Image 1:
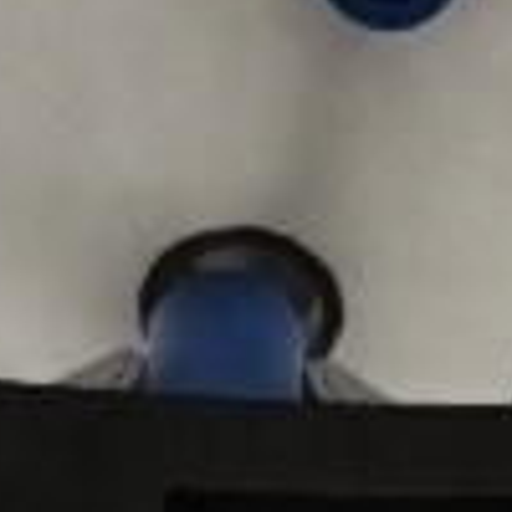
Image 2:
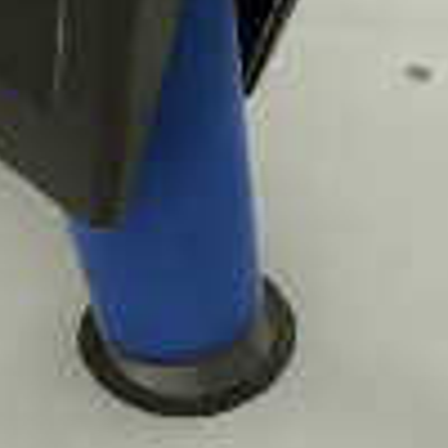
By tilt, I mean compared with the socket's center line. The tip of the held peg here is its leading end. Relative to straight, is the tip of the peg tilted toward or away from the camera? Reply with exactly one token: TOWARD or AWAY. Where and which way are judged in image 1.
AWAY
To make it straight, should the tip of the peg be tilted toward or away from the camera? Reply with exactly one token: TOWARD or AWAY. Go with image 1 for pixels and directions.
TOWARD
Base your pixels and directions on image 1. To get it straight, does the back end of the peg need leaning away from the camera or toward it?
Away from the camera
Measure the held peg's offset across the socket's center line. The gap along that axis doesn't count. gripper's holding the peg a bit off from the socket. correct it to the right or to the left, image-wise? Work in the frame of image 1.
to the right
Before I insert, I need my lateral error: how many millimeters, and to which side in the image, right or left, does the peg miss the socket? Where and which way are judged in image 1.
2 mm, left
